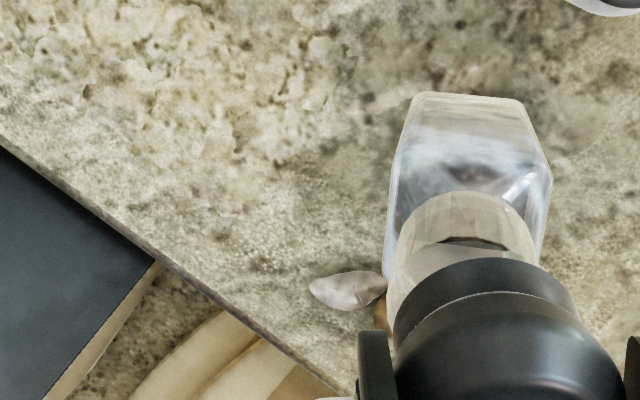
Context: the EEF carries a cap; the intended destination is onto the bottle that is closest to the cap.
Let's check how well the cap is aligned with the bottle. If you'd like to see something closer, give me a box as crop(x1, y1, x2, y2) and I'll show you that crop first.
crop(260, 20, 640, 400)
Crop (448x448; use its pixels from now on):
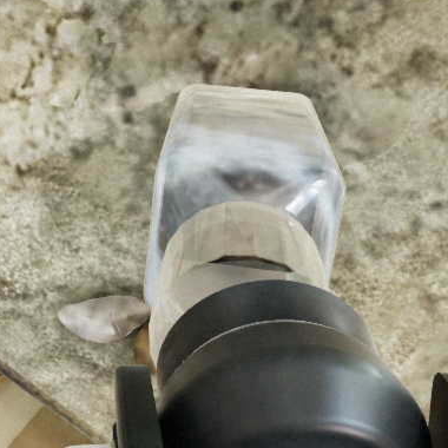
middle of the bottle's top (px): (241, 344)
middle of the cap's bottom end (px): (264, 370)
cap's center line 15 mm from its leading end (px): (276, 417)
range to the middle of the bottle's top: 20.1 cm
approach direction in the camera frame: [0.18, -0.33, 0.93]
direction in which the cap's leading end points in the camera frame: [0.05, -0.46, 0.89]
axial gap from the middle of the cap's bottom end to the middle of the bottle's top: 11.7 mm
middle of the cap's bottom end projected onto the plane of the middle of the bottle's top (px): (263, 345)

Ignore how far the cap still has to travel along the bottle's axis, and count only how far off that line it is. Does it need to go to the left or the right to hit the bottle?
left

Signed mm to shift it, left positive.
4.9 mm

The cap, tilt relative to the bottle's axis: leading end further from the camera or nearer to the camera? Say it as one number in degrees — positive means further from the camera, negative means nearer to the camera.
-9

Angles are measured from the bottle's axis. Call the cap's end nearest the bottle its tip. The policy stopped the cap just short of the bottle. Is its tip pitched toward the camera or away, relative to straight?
Its tip is pitched toward the camera.

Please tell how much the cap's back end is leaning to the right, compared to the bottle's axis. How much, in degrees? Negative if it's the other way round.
7

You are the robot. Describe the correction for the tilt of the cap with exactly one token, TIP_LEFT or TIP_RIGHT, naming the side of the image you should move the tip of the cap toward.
TIP_RIGHT
